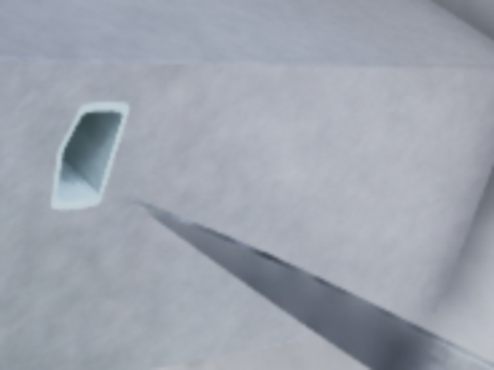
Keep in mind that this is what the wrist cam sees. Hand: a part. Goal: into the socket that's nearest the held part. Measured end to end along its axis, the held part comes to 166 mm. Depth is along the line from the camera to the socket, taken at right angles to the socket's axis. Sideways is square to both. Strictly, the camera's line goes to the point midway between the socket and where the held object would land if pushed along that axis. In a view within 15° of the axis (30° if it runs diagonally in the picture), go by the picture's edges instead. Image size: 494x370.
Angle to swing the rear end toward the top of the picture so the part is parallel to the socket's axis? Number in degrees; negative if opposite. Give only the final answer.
-12

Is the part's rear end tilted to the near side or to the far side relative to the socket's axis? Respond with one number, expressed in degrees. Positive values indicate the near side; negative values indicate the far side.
-15

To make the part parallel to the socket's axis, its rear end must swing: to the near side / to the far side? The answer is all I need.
near side

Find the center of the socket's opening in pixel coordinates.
[86, 156]

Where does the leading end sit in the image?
[134, 200]

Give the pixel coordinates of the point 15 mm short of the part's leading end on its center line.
[277, 280]

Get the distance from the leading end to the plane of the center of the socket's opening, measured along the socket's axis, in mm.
7.6 mm

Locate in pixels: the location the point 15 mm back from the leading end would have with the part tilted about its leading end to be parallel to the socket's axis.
[232, 293]

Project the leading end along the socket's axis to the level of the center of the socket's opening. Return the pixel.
[88, 157]
